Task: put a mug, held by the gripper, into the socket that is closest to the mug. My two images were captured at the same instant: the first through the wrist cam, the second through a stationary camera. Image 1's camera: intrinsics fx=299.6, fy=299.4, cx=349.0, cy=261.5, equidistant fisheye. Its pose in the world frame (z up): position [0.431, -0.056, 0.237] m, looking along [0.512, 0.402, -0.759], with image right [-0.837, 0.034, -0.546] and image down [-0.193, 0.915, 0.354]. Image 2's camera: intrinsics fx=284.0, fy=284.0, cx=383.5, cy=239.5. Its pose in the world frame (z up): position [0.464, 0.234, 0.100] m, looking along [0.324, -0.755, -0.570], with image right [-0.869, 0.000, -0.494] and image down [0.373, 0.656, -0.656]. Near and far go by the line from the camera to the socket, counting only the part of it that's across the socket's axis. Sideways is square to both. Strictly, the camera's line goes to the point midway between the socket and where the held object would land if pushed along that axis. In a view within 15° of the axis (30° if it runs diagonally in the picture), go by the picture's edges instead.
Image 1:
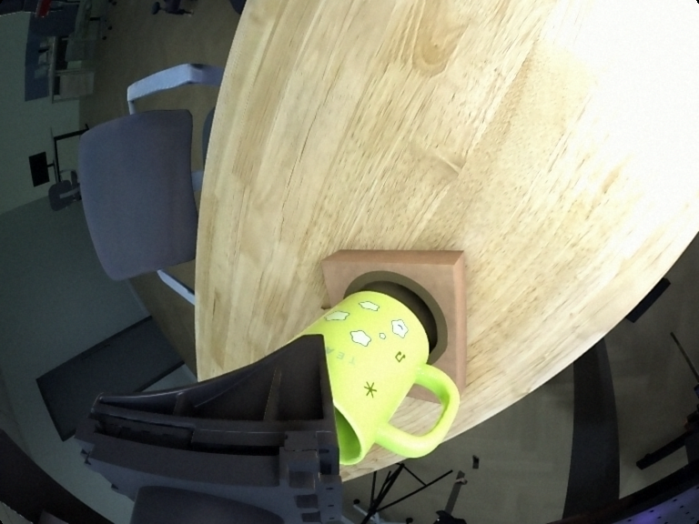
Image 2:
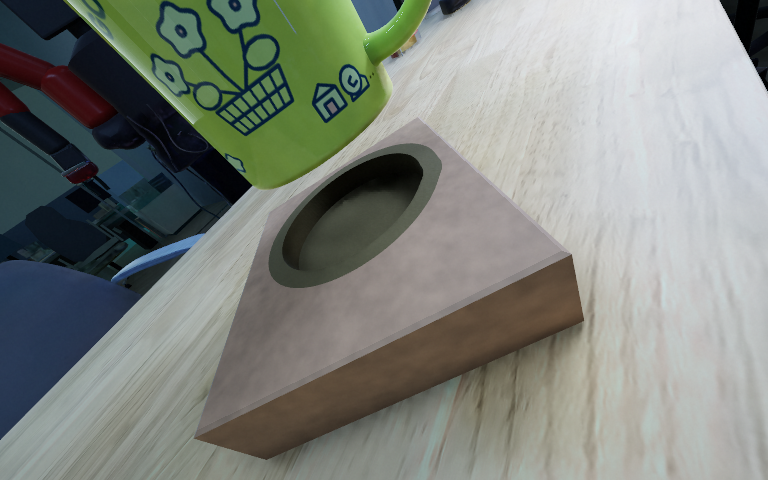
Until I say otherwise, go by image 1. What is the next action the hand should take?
Move the mug 14.1 mm further from the camera. Then slide it straight in.
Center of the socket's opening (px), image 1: (391, 325)
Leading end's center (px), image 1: (381, 336)
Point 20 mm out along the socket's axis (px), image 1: (381, 337)
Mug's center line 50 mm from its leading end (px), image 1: (345, 375)
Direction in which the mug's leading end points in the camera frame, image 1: [0.55, -0.36, 0.75]
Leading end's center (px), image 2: (322, 136)
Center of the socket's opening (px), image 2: (347, 204)
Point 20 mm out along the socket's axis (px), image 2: (325, 175)
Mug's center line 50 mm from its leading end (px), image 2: (245, 29)
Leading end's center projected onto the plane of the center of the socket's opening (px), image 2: (359, 187)
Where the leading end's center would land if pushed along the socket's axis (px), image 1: (399, 316)
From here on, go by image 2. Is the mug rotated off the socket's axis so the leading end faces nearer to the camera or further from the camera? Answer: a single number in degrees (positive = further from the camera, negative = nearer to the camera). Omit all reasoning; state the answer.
0
